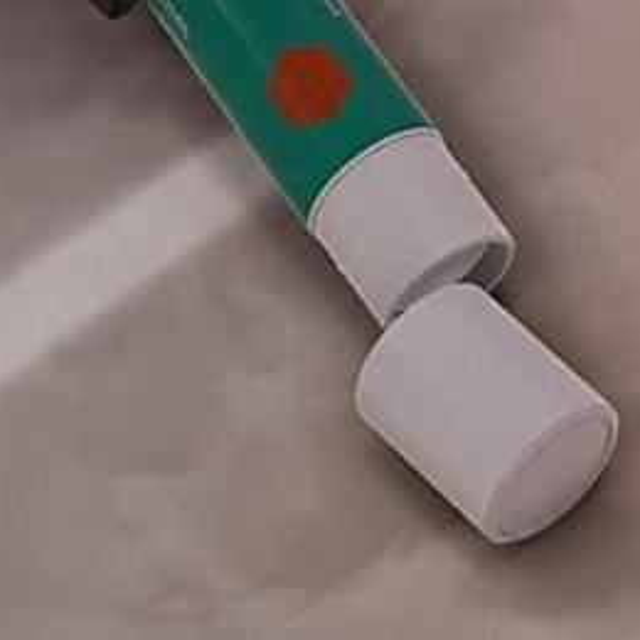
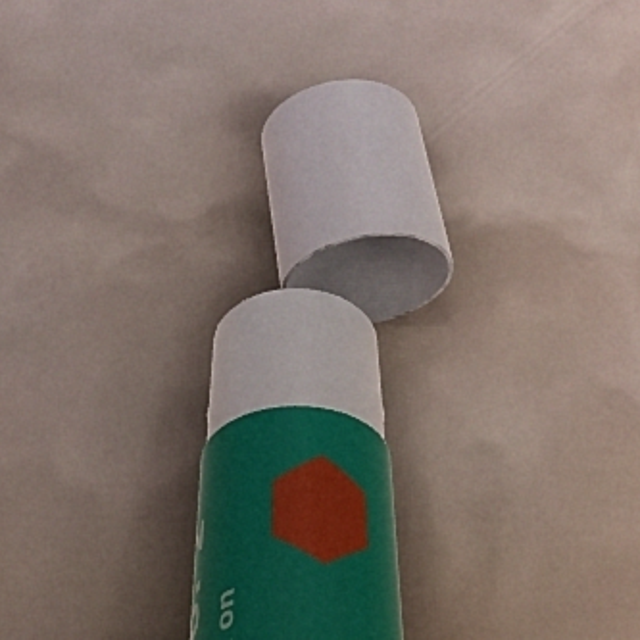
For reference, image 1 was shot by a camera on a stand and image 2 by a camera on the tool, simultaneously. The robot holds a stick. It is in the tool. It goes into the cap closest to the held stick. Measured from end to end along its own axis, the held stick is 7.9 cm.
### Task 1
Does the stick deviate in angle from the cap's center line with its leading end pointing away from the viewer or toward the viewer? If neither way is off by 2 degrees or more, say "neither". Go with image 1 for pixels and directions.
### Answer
Away
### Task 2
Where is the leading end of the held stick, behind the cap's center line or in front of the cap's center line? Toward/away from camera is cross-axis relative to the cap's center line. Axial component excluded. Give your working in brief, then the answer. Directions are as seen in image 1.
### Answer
Image 1: leading end at (451, 289), cap at (423, 355)
Image 2: leading end at (295, 341), cap at (367, 281)
Let g be the gap along the axis, d the offset away from image 1's camera, and s the offset downward in image 1
s ≈ -7.6 mm
In image 1 it looks 2.7 mm out along the axis: 0.87 g - 0.48 d - 0.01 s = 2.7
In image 2 it looks 5.0 mm out along the axis: 0.86 g + 0.44 d + 0.26 s = 5.0
Solving: g = 5.7 mm, d = 4.8 mm
Final answer: Behind
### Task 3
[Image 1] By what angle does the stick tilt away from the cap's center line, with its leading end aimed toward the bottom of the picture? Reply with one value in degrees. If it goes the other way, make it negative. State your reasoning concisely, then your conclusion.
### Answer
Leading end at (451, 289)
30 mm back along its center line: (314, 100)
If it were straight, that would be at (293, 147)
The difference has a component of 48.0 px toward the top of the picture
At about 8.4 px/mm, that's 48.0 / 8.4 = 5.7 mm
Its tail end leans asin(5.7 / 30) = 11° that way, so its leading end points toward the bottom of the picture
Final answer: 11
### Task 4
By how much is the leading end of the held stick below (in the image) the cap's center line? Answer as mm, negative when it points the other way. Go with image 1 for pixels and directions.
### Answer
-7.6
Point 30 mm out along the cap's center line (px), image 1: (262, 205)
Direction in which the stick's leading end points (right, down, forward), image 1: [0.53, 0.80, -0.28]
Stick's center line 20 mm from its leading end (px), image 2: (296, 497)
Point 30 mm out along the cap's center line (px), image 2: (416, 539)
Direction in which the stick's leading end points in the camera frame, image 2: [-0.02, -0.71, 0.70]
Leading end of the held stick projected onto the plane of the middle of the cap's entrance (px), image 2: (289, 297)
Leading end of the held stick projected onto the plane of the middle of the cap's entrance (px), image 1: (484, 318)
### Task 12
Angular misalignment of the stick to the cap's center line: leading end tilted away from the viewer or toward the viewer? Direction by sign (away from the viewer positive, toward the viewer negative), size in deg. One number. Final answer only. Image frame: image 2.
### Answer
12
